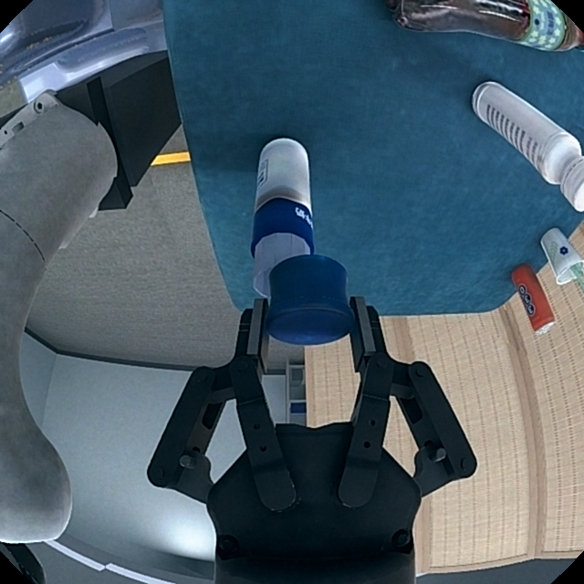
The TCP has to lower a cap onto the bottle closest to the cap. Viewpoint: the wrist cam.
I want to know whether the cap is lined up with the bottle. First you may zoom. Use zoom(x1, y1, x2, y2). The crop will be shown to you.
zoom(190, 180, 410, 400)
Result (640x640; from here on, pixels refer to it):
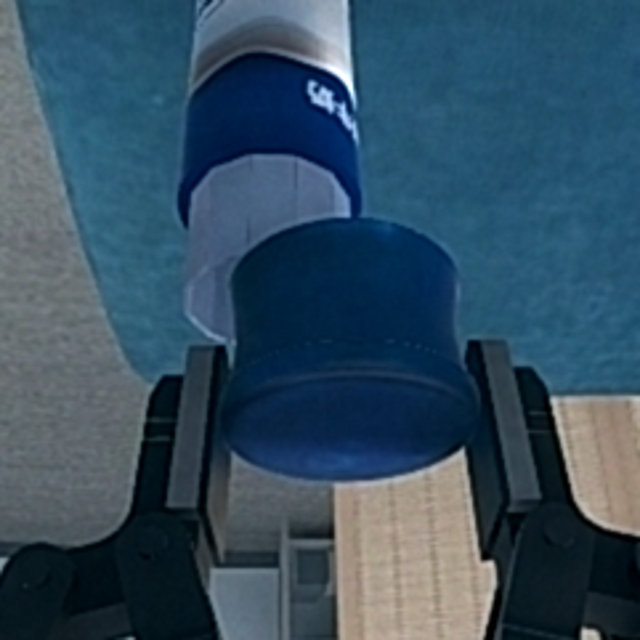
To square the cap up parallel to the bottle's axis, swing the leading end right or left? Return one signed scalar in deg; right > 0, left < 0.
-1
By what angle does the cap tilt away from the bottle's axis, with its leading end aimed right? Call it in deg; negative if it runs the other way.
1
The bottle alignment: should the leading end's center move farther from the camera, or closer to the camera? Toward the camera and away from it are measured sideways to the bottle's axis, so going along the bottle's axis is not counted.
Farther
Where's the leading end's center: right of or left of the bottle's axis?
Right
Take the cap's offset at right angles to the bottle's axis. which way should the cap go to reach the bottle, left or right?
left
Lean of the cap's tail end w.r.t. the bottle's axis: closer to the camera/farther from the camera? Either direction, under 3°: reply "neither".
neither
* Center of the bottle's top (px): (268,304)
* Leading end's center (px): (344,292)
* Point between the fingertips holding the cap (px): (348,389)
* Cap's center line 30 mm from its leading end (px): (349,425)
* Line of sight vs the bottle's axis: 56°
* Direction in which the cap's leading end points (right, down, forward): [0.00, -0.84, 0.55]
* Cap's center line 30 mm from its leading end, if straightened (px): (351,426)
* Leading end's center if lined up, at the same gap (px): (268,337)
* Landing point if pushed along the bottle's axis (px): (342,258)
